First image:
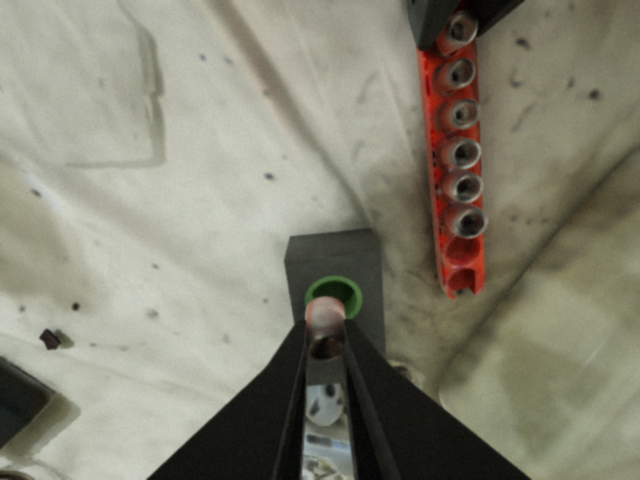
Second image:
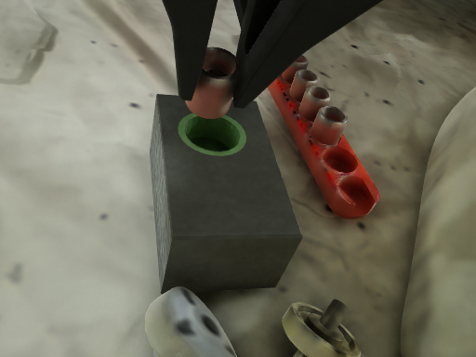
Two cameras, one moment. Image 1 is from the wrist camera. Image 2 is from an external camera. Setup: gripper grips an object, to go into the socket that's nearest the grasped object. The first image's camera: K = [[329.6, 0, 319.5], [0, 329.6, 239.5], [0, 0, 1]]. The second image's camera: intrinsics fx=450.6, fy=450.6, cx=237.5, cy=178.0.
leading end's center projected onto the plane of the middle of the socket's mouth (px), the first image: (324, 295)

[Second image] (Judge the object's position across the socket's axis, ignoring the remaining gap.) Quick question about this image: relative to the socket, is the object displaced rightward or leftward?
It's displaced leftward.
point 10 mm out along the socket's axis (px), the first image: (334, 315)

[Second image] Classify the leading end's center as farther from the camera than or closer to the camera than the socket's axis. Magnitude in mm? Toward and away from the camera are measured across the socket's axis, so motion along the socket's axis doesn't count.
1.5 mm farther
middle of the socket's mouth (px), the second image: (212, 132)
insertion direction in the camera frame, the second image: [-0.22, 0.68, 0.70]
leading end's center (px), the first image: (325, 310)
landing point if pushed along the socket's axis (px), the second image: (201, 126)
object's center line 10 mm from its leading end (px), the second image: (214, 79)
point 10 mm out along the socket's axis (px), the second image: (218, 108)
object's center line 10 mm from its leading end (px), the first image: (325, 332)
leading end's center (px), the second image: (207, 101)
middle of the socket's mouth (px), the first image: (333, 300)
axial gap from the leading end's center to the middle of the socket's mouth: 10.3 mm

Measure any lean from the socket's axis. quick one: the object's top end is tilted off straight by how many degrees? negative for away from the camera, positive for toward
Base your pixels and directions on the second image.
+12°

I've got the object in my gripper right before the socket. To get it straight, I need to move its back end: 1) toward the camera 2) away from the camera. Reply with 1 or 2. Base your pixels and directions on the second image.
2
